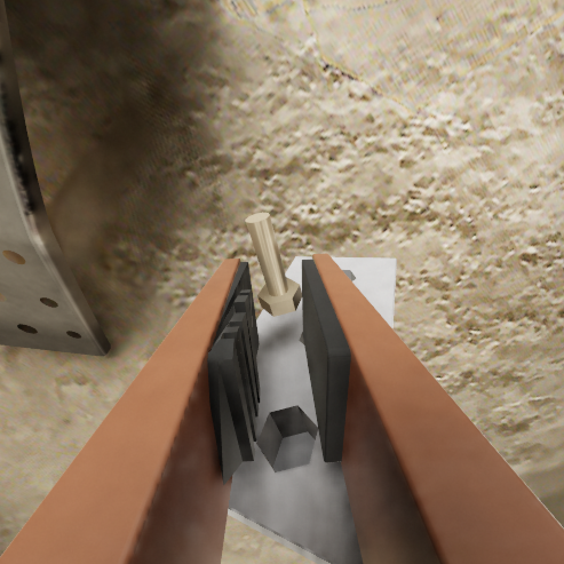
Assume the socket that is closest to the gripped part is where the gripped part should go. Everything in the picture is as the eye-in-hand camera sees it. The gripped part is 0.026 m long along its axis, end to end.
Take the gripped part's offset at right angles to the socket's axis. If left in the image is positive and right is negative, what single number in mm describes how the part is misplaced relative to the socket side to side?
+9.2 mm
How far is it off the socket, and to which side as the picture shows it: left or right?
9.2 mm to the left
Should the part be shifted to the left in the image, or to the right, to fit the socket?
It should be shifted to the right.
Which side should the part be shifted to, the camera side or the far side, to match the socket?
The camera side, 1.7 mm.
